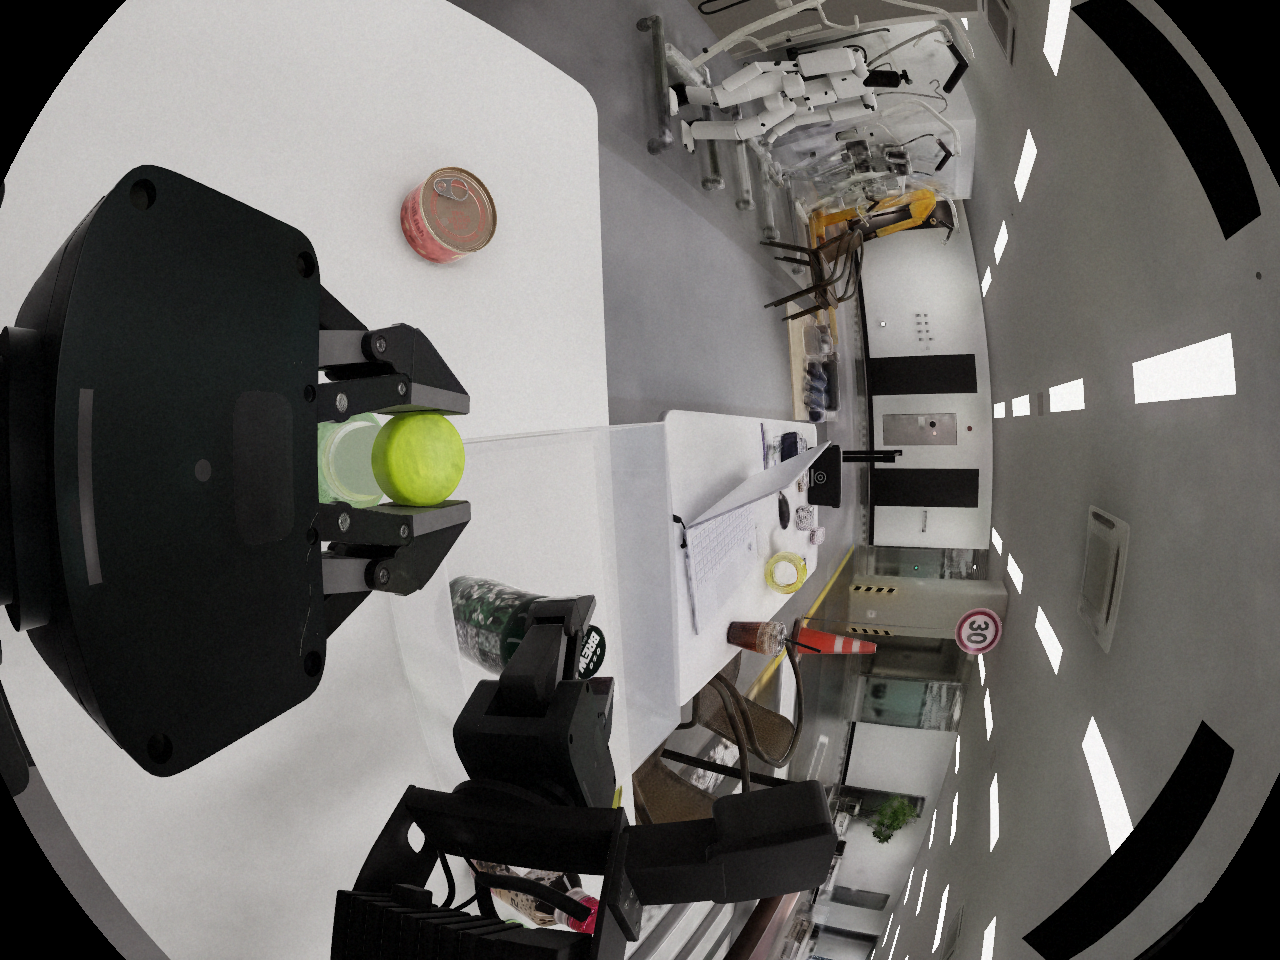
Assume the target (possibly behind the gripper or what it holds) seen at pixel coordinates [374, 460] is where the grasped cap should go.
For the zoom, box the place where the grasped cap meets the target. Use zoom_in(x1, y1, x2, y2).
zoom_in(320, 390, 480, 550)
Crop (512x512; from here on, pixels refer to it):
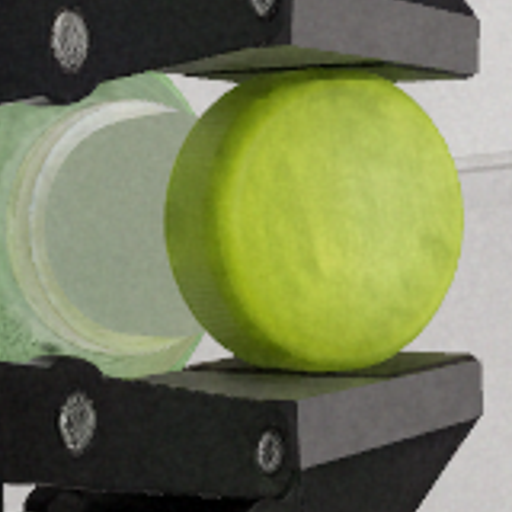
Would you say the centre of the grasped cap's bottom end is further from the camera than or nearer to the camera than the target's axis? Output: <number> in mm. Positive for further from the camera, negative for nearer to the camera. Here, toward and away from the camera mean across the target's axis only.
2
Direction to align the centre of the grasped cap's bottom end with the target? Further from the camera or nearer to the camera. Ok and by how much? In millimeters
2 mm nearer
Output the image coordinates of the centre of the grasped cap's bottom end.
[294, 220]
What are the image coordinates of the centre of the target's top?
[174, 225]
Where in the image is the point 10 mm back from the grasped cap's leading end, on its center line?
[341, 219]
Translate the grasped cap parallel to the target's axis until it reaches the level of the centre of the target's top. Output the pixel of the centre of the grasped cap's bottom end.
[188, 226]
